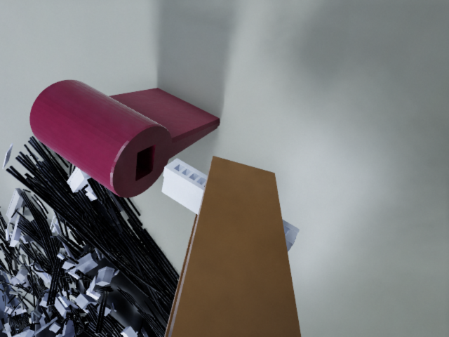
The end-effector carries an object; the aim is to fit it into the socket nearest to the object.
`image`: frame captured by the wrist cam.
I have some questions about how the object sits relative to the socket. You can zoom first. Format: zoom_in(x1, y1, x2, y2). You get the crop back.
zoom_in(90, 90, 220, 220)
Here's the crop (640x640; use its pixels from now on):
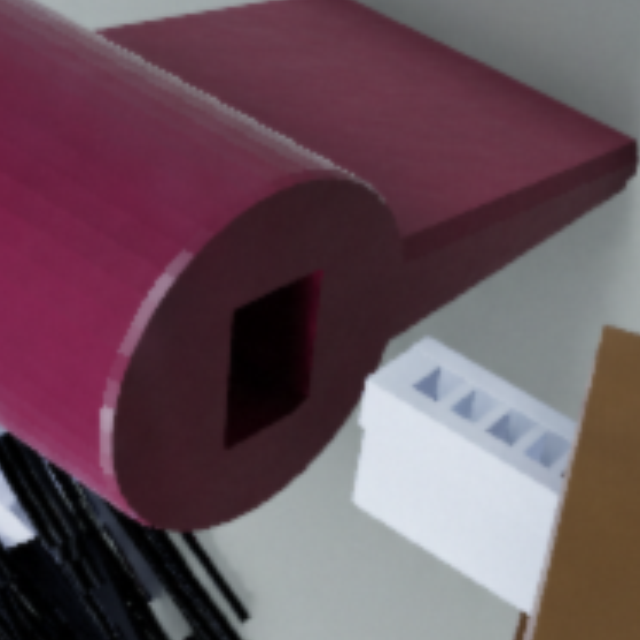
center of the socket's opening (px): [273, 359]
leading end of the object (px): [385, 417]
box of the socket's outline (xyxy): [223, 267, 322, 452]
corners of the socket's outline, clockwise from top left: [232, 309], [322, 267], [308, 403], [223, 452]
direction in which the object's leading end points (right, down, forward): [-0.84, -0.47, 0.25]
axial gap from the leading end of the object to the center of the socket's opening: 9.9 mm
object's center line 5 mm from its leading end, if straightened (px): [468, 468]
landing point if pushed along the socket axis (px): [233, 323]
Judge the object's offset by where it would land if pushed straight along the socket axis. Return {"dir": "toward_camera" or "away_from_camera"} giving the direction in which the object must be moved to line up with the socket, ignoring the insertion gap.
{"dir": "away_from_camera"}
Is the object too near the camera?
Yes
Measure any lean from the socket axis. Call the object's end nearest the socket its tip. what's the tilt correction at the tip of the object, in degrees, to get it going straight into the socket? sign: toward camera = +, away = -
-3°
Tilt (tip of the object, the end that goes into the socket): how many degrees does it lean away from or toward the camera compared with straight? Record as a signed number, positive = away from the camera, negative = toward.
-3°
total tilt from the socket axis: 3 deg
